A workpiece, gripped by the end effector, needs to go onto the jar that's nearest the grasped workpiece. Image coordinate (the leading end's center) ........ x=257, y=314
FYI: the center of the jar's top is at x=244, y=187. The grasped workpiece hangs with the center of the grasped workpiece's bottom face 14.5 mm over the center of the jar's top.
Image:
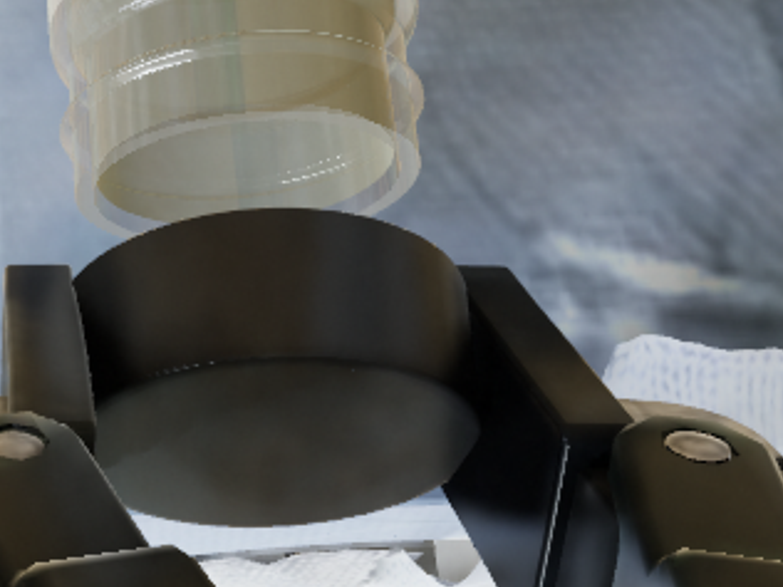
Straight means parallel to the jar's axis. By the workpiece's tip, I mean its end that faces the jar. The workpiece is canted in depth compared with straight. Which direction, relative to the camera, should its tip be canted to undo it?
Toward the camera

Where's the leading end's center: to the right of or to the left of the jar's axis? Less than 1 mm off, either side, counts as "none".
none
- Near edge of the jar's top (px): x=237, y=113
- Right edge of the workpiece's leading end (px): x=466, y=298
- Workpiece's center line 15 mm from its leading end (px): x=267, y=446
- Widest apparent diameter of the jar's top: 347 px
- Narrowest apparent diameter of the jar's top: 134 px
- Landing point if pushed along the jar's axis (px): x=245, y=187
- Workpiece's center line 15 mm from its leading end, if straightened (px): x=271, y=455
